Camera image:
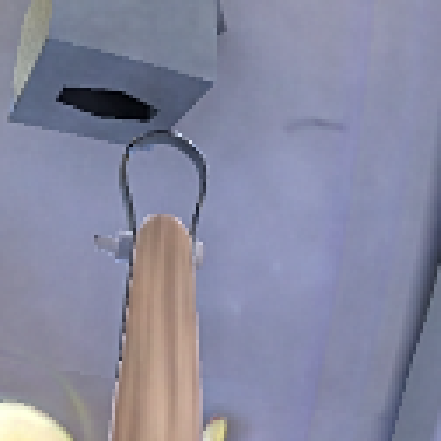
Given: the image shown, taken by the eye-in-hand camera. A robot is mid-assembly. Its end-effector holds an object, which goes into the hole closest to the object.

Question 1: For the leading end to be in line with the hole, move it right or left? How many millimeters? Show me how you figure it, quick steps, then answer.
Leading end at (165, 135), hole at (108, 104)
Gap along the axis ≈ 8.2 mm
Pushed straight in, it lands at (166, 105)
Its miss has a component of 57.7 px right
Scale that way ≈ 4.37 px/mm
Offset = 57.7 / 4.37 = 13.2 mm
So: left, 13.2 mm
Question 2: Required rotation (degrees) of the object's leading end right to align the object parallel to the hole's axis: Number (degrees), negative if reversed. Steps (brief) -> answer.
Leading end at (165, 135)
50 mm back along its center line: (158, 343)
If it were straight, that would be at (160, 352)
The difference has a component of 3.8 px left
At about 5.1 px/mm, that's 3.8 / 5.1 = 0.7 mm
Its back end leans asin(0.7 / 50) = 1° that way, so its leading end points right
So: -1
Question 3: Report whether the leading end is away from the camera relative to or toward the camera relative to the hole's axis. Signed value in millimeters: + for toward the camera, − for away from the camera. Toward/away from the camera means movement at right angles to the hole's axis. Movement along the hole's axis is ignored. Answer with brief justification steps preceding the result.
Leading end at (165, 135), hole at (108, 104)
Gap along the axis ≈ 8.2 mm
Pushed straight in, it lands at (166, 105)
Its miss has a component of 1.0 px toward the camera
Scale that way ≈ 2.34 px/mm
Offset = 1.0 / 2.34 = 0.4 mm
So: 0.4
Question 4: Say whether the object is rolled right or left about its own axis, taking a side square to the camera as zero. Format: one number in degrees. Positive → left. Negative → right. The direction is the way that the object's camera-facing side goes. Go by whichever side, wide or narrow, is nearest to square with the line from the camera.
-10
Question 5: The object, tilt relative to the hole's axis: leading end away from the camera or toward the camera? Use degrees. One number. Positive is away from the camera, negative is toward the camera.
8
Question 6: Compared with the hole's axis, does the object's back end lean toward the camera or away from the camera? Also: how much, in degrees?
toward, 8 deg
